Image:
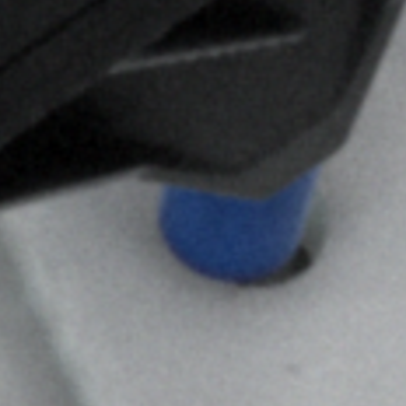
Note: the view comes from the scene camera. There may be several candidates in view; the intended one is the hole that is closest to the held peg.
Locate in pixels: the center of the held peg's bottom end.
(229, 221)
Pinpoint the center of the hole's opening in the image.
(251, 219)
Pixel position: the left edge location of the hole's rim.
(175, 207)
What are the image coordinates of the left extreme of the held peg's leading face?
(157, 208)
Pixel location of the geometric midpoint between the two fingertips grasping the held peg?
(274, 88)
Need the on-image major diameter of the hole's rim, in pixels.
154
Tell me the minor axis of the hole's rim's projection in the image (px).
131
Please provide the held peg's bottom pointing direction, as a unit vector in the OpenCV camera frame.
[-0.10, 0.52, 0.85]
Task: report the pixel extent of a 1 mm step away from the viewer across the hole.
7.9
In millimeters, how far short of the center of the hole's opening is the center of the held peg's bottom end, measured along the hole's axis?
3 mm
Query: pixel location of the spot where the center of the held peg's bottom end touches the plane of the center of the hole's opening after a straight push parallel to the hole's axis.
(227, 234)
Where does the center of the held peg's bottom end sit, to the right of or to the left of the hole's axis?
Left
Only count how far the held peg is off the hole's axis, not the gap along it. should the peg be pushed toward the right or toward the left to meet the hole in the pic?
toward the right
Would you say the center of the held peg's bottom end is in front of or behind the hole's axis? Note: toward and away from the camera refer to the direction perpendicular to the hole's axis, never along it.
In front
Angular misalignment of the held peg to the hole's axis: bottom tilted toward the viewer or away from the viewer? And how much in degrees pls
2 degrees toward
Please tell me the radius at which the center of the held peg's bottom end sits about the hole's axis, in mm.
3
